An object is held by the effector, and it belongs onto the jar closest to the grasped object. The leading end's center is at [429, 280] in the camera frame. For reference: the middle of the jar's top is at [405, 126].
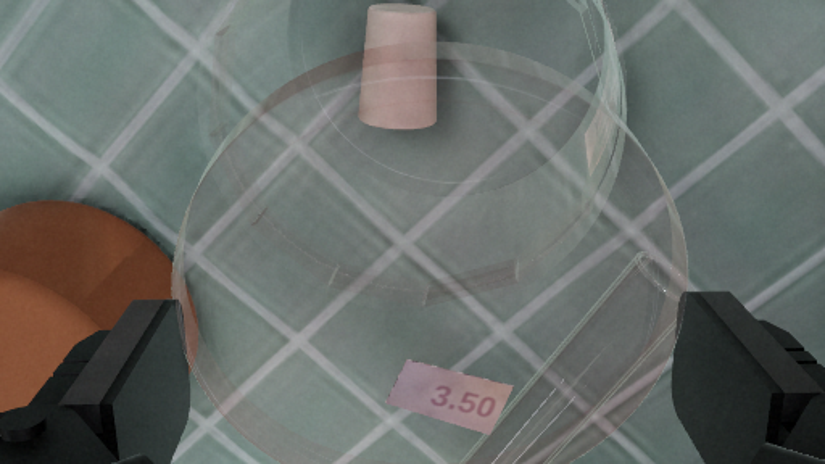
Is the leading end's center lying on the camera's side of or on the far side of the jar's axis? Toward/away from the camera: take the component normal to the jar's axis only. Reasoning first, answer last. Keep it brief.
Leading end at [429, 280], jar at [405, 126]
Gap along the axis ≈ 20.2 mm
Pushed straight on, it lands at [441, 230]
Its miss has a component of 87.0 px away from the camera
Scale that way ≈ 4.96 px/mm
Offset = 87.0 / 4.96 = 17.5 mm
So: far side
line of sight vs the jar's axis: 20°
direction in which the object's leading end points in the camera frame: [-0.02, -0.47, 0.88]
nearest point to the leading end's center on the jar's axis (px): [387, 165]
